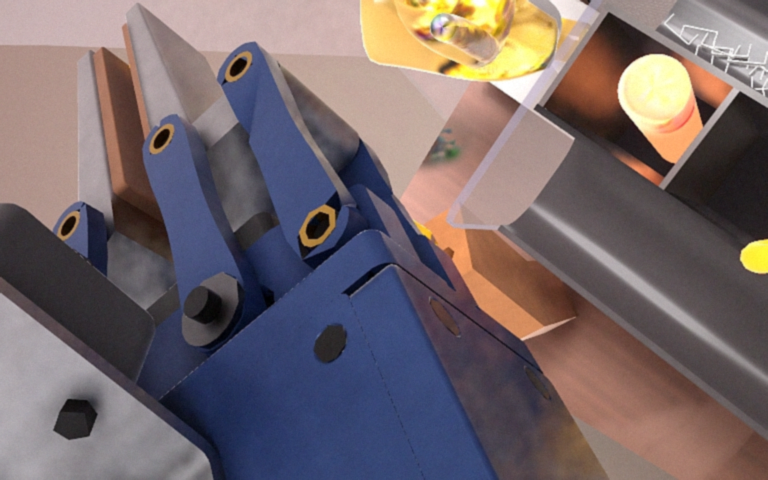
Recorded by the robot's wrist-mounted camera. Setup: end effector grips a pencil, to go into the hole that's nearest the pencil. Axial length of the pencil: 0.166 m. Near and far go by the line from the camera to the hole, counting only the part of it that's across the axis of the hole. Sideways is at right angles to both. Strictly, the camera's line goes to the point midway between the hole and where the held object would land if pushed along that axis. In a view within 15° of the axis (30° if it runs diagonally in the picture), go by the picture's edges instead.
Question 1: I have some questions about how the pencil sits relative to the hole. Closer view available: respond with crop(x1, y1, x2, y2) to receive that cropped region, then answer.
crop(400, 210, 500, 310)
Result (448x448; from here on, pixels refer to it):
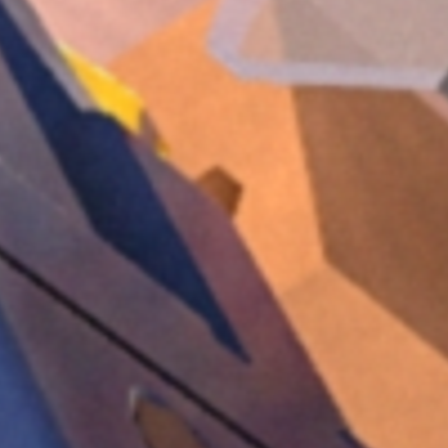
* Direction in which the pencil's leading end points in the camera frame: [0.48, 0.26, 0.84]
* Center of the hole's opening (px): (202, 211)
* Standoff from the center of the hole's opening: 3.1 mm
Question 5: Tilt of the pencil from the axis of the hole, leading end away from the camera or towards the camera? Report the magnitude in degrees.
21° away
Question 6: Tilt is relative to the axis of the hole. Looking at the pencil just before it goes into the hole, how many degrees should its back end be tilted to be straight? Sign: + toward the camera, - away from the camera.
-21°
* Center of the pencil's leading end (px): (163, 152)
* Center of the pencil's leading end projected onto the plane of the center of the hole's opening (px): (183, 169)
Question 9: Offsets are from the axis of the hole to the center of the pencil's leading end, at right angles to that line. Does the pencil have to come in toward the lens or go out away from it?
in
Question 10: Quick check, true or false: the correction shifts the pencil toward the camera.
True
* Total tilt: 21°
